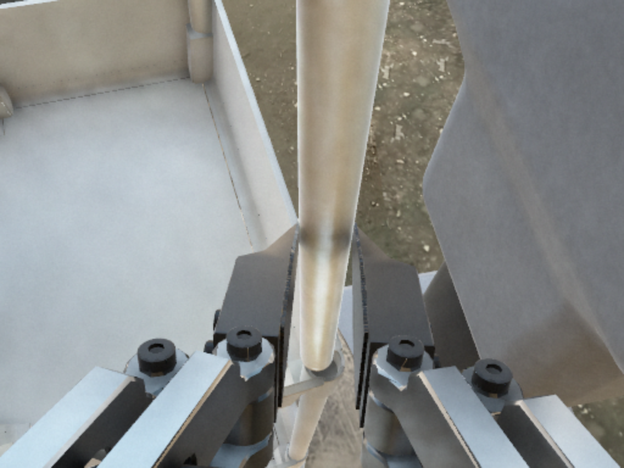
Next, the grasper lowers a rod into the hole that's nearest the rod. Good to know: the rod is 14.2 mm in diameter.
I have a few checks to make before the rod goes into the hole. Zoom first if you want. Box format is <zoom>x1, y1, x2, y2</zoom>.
<zoom>240, 310, 370, 440</zoom>
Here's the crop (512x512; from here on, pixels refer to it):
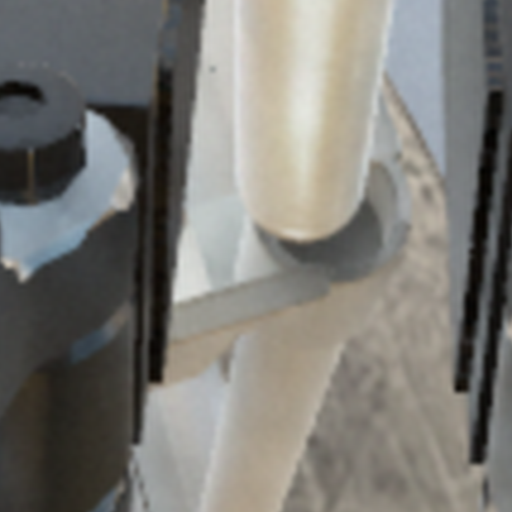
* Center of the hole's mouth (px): (331, 203)
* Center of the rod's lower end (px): (300, 179)
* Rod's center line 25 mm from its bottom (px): (306, 109)
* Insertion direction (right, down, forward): [-0.07, 0.48, 0.87]
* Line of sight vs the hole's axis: 17°
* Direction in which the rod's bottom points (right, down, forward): [-0.01, 0.47, 0.88]
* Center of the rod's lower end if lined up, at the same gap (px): (333, 195)
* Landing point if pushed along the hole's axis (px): (298, 187)
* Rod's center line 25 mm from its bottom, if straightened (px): (319, 105)
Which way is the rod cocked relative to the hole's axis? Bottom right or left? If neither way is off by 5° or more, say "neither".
neither
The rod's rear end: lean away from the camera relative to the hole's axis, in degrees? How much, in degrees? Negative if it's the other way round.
-2
